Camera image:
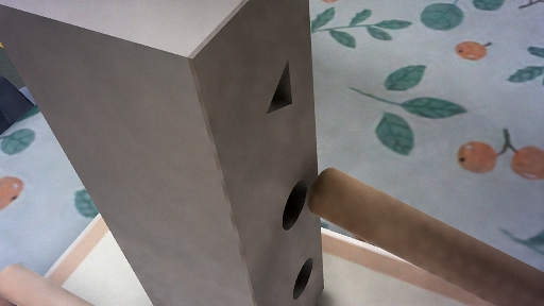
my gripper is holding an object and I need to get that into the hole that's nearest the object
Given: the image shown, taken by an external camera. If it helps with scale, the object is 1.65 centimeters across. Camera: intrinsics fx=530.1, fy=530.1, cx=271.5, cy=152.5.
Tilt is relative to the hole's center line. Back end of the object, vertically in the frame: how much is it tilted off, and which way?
7°, down
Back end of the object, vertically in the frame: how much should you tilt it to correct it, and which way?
7°, up
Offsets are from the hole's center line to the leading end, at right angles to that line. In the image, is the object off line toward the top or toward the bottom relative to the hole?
Toward the top
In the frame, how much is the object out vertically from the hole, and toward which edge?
8 mm, toward the top edge
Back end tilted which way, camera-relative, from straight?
Away from the camera.
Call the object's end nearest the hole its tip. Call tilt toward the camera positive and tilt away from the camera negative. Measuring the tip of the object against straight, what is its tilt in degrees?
+18°
